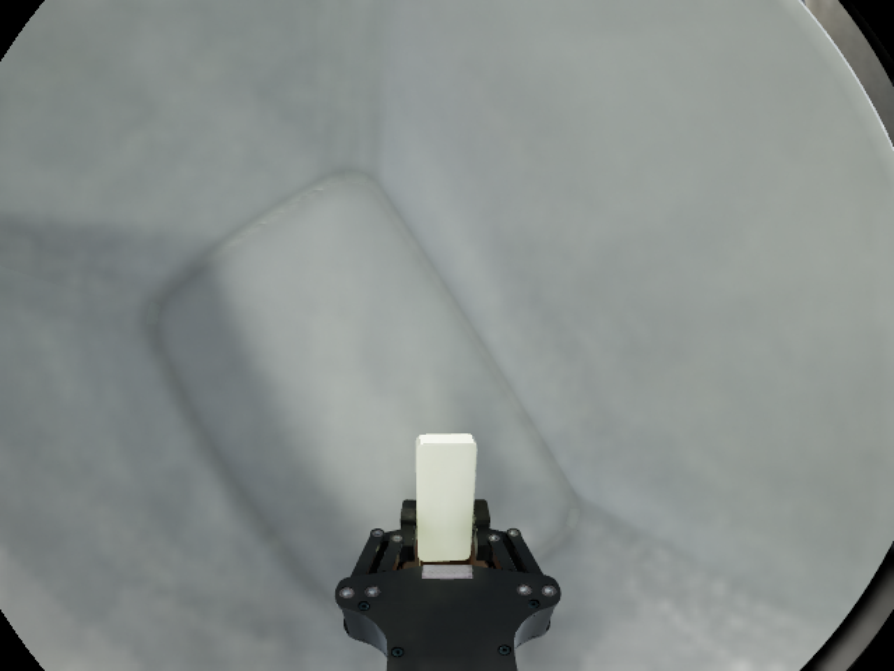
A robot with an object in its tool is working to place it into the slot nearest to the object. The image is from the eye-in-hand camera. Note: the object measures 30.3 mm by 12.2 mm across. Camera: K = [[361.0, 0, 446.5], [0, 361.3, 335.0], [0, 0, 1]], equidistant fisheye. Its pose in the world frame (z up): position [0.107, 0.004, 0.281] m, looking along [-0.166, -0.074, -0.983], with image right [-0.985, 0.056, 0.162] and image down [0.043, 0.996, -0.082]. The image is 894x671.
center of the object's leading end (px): [443, 555]
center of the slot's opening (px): [446, 562]
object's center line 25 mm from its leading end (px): [444, 523]
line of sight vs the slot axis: 38°
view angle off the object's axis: 47°
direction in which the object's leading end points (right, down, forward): [-0.02, 0.99, 0.13]
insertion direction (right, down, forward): [0.00, 0.96, 0.27]
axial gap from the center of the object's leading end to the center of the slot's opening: 3.7 mm
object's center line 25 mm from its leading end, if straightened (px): [443, 527]
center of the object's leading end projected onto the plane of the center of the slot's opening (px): [443, 559]

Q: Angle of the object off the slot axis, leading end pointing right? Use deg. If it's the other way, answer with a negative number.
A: -1

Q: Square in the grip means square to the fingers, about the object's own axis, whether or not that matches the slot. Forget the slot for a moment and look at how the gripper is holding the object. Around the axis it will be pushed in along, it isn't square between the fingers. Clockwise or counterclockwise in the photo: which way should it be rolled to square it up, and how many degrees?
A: clockwise, 3 degrees

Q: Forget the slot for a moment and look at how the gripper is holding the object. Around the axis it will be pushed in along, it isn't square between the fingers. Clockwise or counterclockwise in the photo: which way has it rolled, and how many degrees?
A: counterclockwise, 3 degrees

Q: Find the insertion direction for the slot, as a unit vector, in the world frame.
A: [0.00, 0.94, -0.35]

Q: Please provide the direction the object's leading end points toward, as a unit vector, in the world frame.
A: [0.04, 0.98, -0.21]

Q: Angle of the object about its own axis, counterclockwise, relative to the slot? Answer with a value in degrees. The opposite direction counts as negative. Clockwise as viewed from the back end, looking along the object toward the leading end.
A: -5

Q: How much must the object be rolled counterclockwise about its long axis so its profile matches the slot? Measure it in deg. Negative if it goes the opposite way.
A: 5

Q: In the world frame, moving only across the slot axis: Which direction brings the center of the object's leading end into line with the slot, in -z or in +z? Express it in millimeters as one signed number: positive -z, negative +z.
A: -2.9

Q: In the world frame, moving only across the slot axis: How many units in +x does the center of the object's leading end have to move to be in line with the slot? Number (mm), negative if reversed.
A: -1.2

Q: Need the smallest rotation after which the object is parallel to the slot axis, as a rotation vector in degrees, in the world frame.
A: [-8, 1, 2]

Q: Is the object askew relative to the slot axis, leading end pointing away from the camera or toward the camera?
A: toward

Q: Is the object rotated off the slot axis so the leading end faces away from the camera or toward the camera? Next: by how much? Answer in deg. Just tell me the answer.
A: toward, 8°
